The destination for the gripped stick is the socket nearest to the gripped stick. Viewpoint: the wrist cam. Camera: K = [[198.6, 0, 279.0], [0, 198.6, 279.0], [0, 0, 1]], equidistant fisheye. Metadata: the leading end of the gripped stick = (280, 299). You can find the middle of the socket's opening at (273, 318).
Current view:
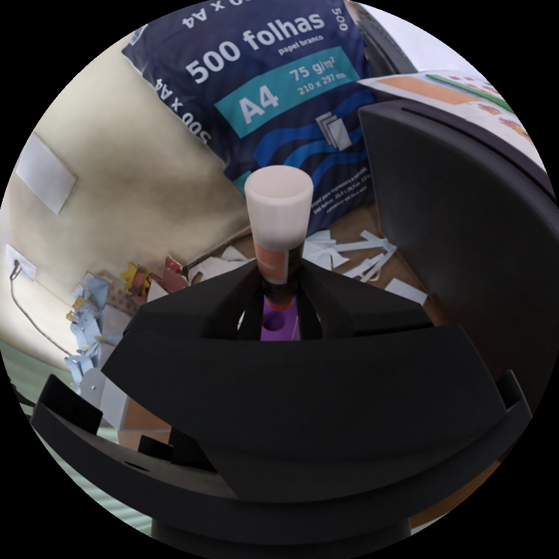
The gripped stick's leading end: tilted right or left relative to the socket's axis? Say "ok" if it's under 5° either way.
ok
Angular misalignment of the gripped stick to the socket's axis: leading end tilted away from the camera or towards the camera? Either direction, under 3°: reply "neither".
away
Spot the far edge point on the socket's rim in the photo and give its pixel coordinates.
(272, 307)
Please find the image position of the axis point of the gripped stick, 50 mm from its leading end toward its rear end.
(279, 250)
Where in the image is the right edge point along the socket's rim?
(286, 317)
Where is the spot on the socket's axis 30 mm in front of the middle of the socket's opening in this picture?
(270, 301)
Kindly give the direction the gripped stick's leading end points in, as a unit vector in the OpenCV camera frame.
[0.01, 0.46, 0.89]
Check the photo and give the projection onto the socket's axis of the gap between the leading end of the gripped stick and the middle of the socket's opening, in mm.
28 mm
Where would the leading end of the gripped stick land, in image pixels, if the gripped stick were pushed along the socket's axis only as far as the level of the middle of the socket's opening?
(280, 316)
